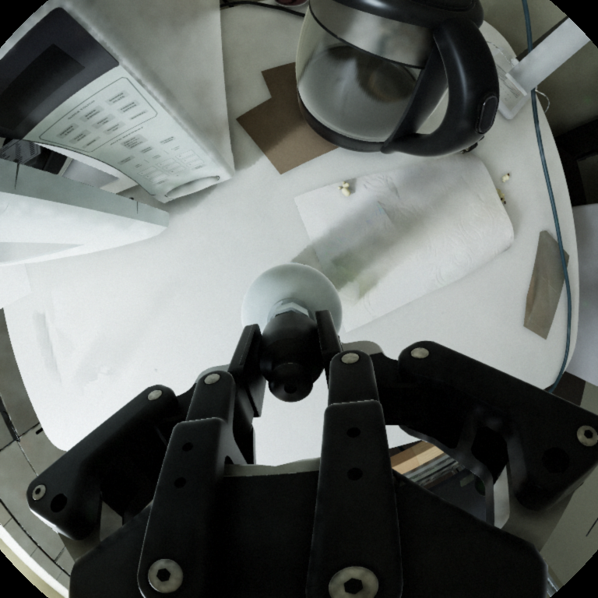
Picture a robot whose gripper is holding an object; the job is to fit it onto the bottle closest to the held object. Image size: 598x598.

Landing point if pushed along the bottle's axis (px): x=292, y=335
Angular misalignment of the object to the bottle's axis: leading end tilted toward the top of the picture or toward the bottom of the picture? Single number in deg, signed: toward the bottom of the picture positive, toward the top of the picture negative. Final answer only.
-11
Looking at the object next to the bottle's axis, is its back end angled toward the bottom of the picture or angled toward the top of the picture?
Down
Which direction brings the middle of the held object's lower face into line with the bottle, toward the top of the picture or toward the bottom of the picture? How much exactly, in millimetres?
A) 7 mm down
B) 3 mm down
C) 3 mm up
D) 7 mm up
C
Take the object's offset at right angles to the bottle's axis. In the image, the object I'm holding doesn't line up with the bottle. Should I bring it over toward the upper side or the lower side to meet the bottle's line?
upper
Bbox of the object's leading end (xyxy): [262, 311, 322, 364]
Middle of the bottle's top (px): x=289, y=330
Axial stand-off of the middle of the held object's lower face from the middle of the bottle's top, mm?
Hard to tell when looking along the axis: roughly 0 to 11 mm. A look from the side would help.
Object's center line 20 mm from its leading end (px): x=291, y=362
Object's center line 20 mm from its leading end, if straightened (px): x=290, y=353
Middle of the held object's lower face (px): x=292, y=339
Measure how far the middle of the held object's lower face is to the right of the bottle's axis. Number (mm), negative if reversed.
1
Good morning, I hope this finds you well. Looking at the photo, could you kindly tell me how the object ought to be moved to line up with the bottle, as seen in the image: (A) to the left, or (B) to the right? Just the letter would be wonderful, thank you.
A
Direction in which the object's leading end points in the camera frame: [-0.01, -0.32, 0.95]
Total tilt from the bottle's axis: 11 degrees
